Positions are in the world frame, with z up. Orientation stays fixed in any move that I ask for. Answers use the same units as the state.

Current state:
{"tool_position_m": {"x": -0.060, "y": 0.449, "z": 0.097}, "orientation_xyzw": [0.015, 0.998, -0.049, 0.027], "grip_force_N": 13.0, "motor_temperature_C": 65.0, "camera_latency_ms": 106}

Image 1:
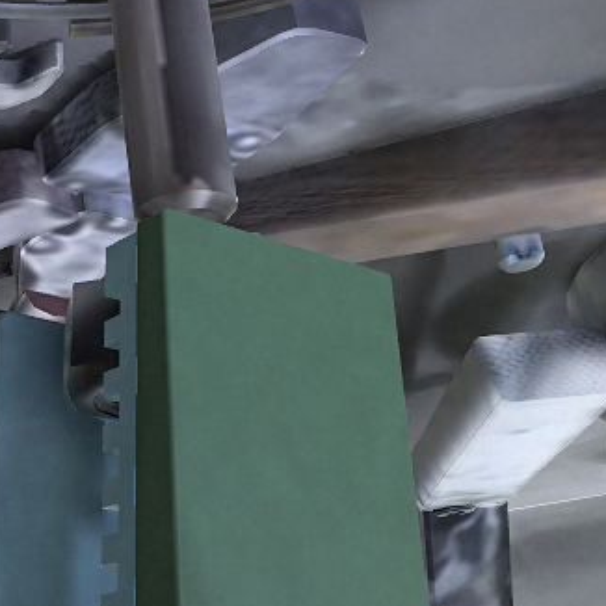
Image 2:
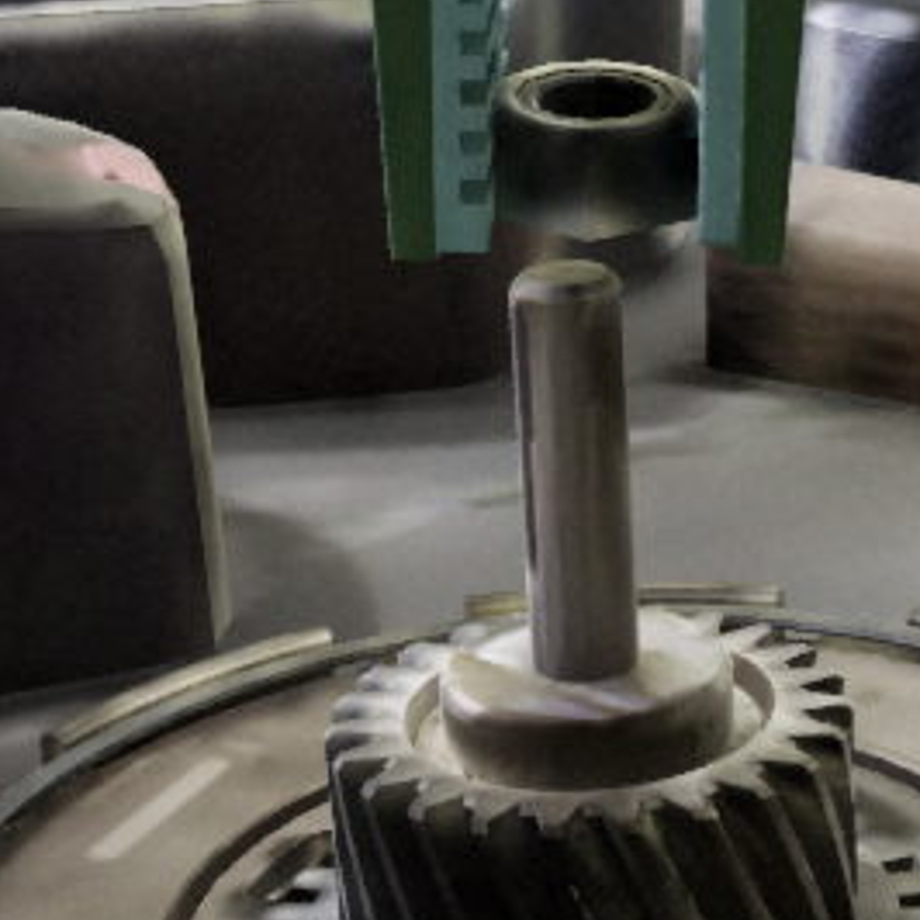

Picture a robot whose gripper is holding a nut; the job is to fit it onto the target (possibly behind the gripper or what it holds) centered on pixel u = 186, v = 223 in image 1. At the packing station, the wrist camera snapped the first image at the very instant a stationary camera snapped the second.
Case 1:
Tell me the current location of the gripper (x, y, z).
{"x": -0.060, "y": 0.449, "z": 0.097}

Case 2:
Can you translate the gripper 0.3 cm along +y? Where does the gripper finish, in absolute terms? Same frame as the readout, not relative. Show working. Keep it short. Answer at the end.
Now at {"x": -0.060, "y": 0.449, "z": 0.097}
Move by {"x": 0.000, "y": 0.003, "z": 0.000}
x: -0.060 + 0.000 = -0.060
y: 0.449 + 0.003 = 0.452
z: 0.097 + 0.000 = 0.097
Answer: {"x": -0.060, "y": 0.452, "z": 0.097}
